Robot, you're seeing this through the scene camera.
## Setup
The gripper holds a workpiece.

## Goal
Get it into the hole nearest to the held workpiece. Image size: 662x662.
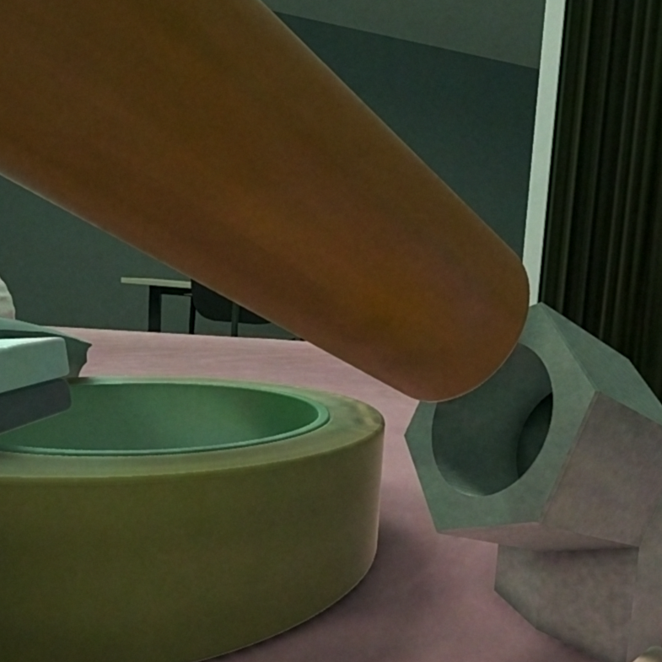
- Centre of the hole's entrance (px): [487, 415]
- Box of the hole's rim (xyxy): [431, 341, 553, 495]
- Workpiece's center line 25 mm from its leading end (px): [335, 230]
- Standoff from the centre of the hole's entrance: 16.0 mm
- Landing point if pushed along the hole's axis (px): [524, 357]
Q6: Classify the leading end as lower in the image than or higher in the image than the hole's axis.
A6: Higher
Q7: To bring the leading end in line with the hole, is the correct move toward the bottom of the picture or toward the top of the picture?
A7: Down
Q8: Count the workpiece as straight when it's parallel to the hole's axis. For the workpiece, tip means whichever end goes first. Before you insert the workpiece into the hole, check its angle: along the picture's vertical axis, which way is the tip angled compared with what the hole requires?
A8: Down
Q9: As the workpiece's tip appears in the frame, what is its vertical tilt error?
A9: Tip tilted down
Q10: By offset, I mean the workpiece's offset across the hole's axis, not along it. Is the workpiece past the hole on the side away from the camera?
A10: No
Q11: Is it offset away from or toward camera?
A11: Toward
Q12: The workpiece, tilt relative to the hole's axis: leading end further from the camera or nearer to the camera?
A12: Further
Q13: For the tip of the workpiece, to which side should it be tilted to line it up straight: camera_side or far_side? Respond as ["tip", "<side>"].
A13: ["tip", "camera_side"]
